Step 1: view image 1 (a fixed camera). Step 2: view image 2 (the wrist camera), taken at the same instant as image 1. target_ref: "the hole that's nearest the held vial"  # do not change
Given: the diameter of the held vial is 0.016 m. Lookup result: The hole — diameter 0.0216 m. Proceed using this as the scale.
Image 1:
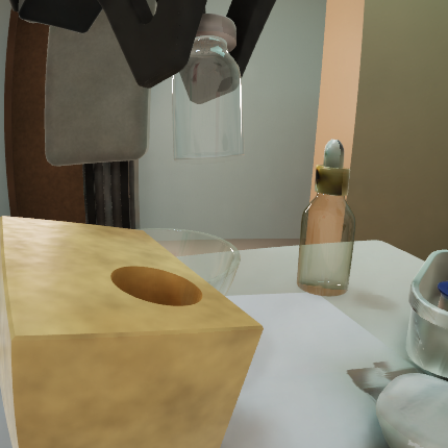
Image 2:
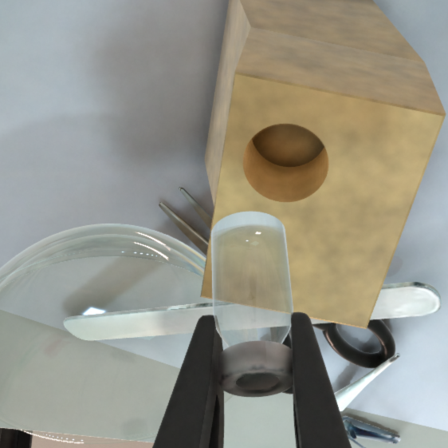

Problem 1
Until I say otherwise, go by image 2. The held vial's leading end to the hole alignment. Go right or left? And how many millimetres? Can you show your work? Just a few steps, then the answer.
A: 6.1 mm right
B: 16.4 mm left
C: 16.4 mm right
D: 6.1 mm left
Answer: Leading end at (248, 234), hole at (285, 164)
Gap along the axis ≈ 30.0 mm
Pushed straight in, it lands at (260, 171)
Its miss has a component of 24.1 px left
Scale that way ≈ 3.96 px/mm
Offset = 24.1 / 3.96 = 6.1 mm
Final answer: A
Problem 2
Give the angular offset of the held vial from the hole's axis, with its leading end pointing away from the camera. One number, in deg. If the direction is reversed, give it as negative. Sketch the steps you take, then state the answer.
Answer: If it were straight, the held vial would be seen about 33° from end-on
It's seen about 54° from end-on
Its tail end leans 54 - 33 = 21° away from the camera, so its leading end points towards the camera
Final answer: -21
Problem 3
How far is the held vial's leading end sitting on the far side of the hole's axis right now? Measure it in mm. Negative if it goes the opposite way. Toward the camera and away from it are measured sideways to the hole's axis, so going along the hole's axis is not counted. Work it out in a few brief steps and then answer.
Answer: Image 2: leading end at (248, 234), hole at (285, 164)
Image 1: leading end at (209, 157), hole at (157, 284)
Let g be the gap along the axis, d the offset away from image 2's camera, and s the offset to the right in image 2
s ≈ -6.1 mm
In image 2 it looks 15.6 mm out along the axis: 0.44 g + 0.9 d + 0.04 s = 15.6
In image 1 it looks 30.2 mm out along the axis: 0.94 g + 0.29 d - 0.19 s = 30.2
Solving: g = 30.0 mm, d = 2.9 mm
Final answer: 2.9
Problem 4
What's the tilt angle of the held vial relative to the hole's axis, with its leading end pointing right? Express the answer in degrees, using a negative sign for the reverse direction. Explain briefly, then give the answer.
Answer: Leading end at (248, 234)
30 mm back along its center line: (256, 362)
If it were straight, that would be at (231, 325)
The difference has a component of 29.9 px right
At about 5.47 px/mm, that's 29.9 / 5.47 = 5.5 mm
Its tail end leans asin(5.5 / 30) = 11° that way, so its leading end points left
Final answer: -11
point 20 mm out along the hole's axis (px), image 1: (180, 198)
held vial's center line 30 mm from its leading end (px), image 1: (206, 41)
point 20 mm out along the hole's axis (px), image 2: (280, 203)
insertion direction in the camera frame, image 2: [0.09, -0.58, 0.81]
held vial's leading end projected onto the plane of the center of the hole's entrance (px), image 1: (173, 279)
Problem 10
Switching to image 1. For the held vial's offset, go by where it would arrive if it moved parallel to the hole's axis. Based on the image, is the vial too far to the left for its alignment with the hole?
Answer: No
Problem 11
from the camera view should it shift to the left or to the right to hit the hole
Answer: to the left
